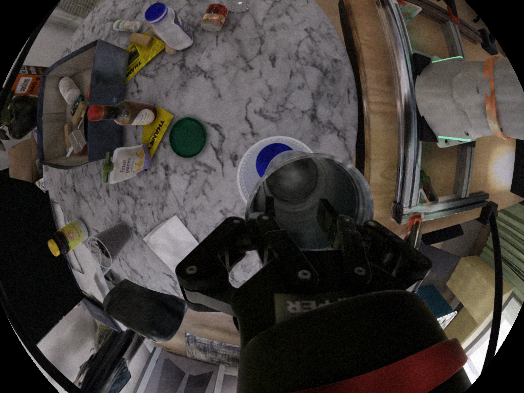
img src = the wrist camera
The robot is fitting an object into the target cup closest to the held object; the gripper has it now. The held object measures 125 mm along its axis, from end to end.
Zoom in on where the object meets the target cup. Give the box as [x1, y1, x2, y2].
[190, 60, 360, 230]
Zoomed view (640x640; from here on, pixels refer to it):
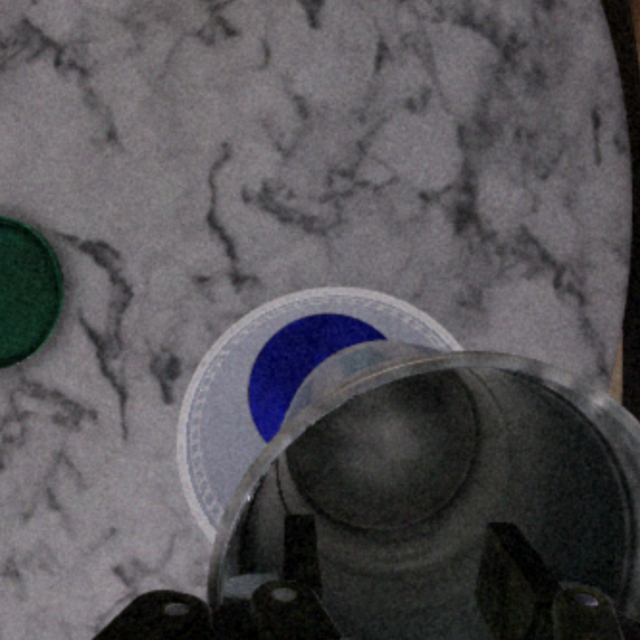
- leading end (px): [383, 437]
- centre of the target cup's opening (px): [337, 451]
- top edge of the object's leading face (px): [386, 341]
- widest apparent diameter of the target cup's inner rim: 307 px
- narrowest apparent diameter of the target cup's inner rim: 297 px
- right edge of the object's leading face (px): [475, 438]
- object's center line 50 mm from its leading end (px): [406, 486]
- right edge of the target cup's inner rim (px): [489, 455]
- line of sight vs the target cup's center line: 14 deg
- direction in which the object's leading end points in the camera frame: [0.01, -0.37, 0.93]
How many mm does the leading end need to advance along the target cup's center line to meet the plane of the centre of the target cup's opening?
Hard to tell when looking along the axis: roughly 0 to 27 mm. A side view would settle it.
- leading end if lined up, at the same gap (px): [338, 457]
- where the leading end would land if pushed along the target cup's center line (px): [380, 431]
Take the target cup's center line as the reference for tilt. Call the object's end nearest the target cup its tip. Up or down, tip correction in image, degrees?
Down 3°
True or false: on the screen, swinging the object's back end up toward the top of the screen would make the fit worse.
False
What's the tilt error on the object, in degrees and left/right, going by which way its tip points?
2° left
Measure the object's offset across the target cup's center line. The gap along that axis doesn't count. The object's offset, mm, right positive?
15.1 mm
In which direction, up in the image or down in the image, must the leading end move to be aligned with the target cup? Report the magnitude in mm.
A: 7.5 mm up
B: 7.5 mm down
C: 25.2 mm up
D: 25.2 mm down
B
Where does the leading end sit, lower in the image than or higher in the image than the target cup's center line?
higher
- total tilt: 4 deg
